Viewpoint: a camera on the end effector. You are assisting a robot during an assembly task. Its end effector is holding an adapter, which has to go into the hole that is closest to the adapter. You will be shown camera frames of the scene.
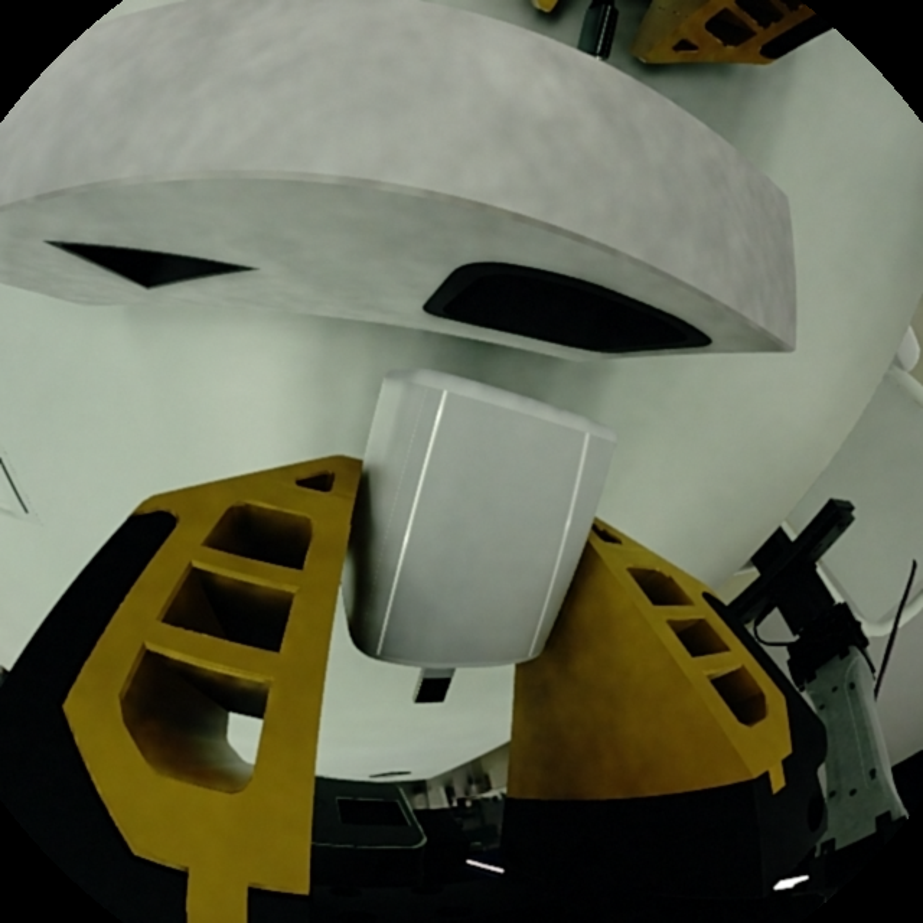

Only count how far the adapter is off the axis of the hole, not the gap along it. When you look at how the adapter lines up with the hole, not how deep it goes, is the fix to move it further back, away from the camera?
Yes
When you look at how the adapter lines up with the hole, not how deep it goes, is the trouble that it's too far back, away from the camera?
No
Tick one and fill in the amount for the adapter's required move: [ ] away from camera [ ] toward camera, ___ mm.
Away from camera, 6.8 mm
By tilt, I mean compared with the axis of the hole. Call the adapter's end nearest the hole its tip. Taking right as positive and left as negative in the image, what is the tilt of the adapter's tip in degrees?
7°
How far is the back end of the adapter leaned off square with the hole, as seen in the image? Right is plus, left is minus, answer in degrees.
-7°
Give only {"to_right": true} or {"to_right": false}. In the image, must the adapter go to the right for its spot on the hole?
{"to_right": true}
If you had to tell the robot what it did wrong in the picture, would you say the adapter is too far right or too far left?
I'd say it's too far left.
